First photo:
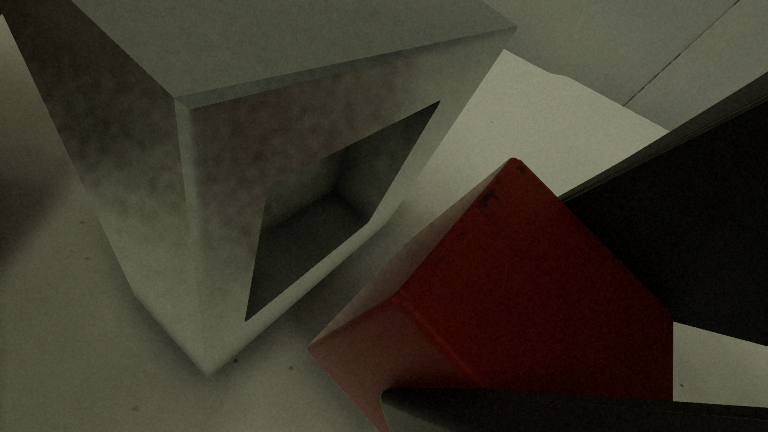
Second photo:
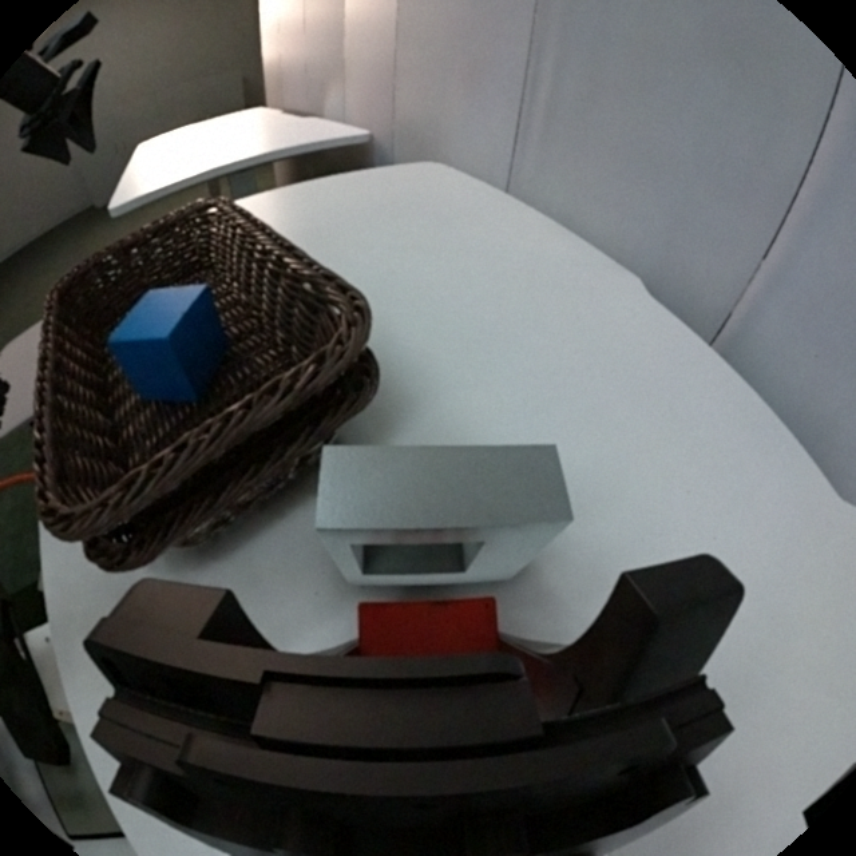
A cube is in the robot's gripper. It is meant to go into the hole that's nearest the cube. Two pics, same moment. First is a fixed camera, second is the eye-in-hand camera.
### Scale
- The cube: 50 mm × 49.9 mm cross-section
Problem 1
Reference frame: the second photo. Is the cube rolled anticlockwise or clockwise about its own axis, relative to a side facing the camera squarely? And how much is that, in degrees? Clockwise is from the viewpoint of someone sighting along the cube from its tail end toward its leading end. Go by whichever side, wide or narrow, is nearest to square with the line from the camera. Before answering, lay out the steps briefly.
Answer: Across its leading end, its midline runs from (367, 603) to (486, 598)
Square to the camera, that would run from (367, 603) to (486, 598)
So it's rolled about 0°
Answer: 0°
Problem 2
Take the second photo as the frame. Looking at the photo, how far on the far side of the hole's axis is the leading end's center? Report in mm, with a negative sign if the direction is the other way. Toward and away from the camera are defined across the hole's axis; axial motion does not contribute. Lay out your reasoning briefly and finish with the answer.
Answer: The second photo: leading end at (426, 602), hole at (415, 561)
The first photo: leading end at (405, 255), hole at (342, 212)
Let g be the gap along the axis, d the offset away from the second photo's camera, and s the offset to the right in the second photo
s ≈ 3.9 mm
In the second photo it looks 17.6 mm out along the axis: 0.97 g + 0.26 d = 17.6
In the first photo it looks -2.7 mm across the axis (down is positive): 0.58 d - 0.81 s = -2.7
Solving: g = 17.9 mm, d = 0.8 mm
Answer: 0.8
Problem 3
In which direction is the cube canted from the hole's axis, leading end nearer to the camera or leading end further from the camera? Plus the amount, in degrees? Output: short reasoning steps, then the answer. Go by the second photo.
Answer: If it were straight, the cube would be seen about 81° from end-on
It's seen about 89° from end-on
Its tail end leans 89 - 81 = 8° further from the camera, so its leading end points nearer to the camera
Answer: Nearer, 8°
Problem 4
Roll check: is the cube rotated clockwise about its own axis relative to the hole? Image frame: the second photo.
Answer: No
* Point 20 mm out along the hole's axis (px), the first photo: (403, 269)
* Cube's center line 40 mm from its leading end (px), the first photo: (521, 379)
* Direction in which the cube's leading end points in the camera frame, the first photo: [-0.68, -0.73, 0.05]
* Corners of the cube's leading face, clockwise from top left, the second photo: (356, 601), (496, 595), (478, 599), (375, 604)
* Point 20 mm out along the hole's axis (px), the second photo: (417, 606)
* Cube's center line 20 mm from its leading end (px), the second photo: (429, 648)
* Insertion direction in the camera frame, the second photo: [-0.05, -0.82, 0.57]
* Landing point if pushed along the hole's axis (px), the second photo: (424, 561)
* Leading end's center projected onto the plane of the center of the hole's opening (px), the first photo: (351, 206)
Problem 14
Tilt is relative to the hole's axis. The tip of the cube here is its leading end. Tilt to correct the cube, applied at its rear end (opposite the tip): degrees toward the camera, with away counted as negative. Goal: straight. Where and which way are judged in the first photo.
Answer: 6°
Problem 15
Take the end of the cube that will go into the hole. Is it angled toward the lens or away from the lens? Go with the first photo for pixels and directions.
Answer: Toward the lens
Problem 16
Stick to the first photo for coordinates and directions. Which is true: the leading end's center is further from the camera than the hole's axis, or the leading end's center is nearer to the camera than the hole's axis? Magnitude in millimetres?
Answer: Further, 2.9 mm
